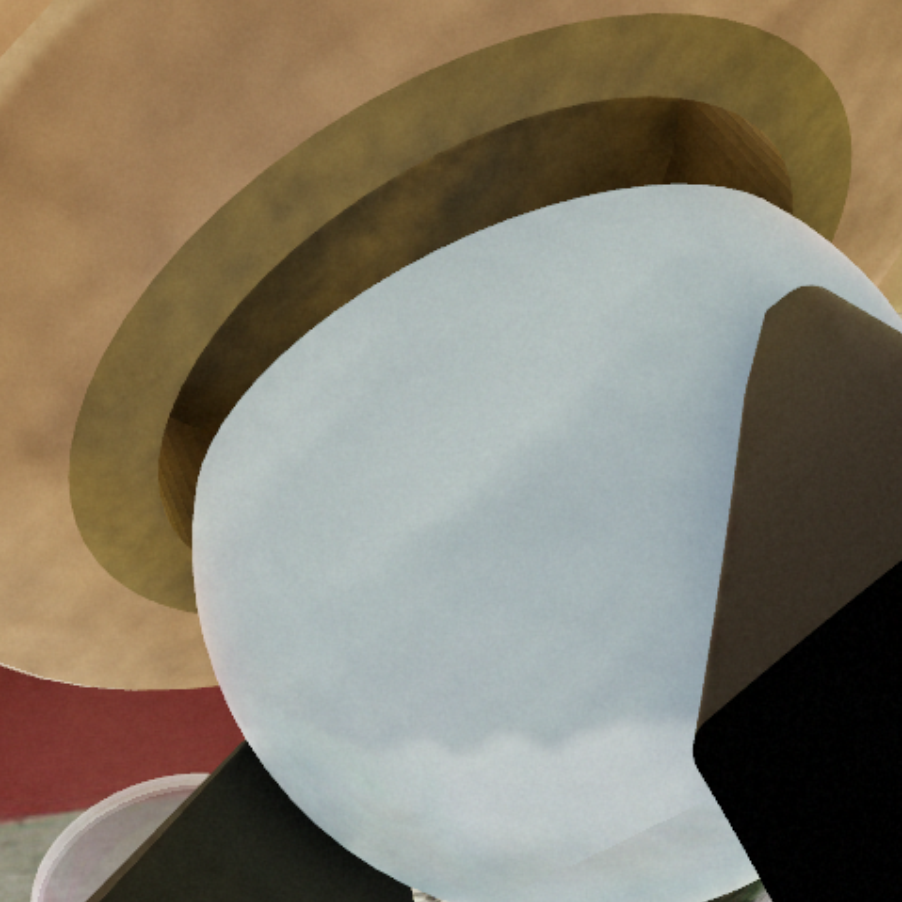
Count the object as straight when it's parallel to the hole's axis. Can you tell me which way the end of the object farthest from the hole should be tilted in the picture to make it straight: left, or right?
Right
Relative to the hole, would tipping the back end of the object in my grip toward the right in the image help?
Yes
